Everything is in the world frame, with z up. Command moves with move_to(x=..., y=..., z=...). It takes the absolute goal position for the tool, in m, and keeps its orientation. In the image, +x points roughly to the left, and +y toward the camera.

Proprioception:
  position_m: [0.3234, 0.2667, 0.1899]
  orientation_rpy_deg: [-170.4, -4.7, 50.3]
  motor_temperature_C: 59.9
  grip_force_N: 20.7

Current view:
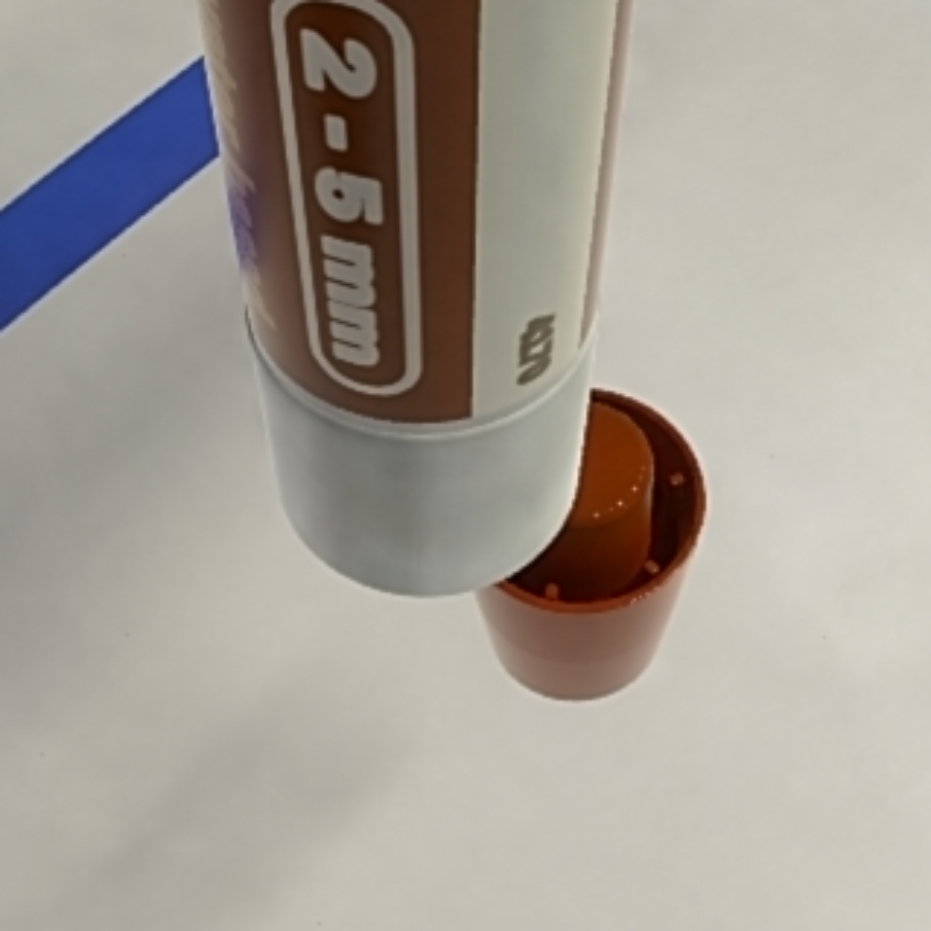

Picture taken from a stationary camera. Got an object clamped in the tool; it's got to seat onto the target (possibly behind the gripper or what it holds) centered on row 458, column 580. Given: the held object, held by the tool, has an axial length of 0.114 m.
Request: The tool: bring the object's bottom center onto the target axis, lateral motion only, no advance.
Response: move_to(x=0.3146, y=0.2587, z=0.1899)

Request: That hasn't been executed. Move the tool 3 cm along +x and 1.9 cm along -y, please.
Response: move_to(x=0.3534, y=0.2477, z=0.1899)
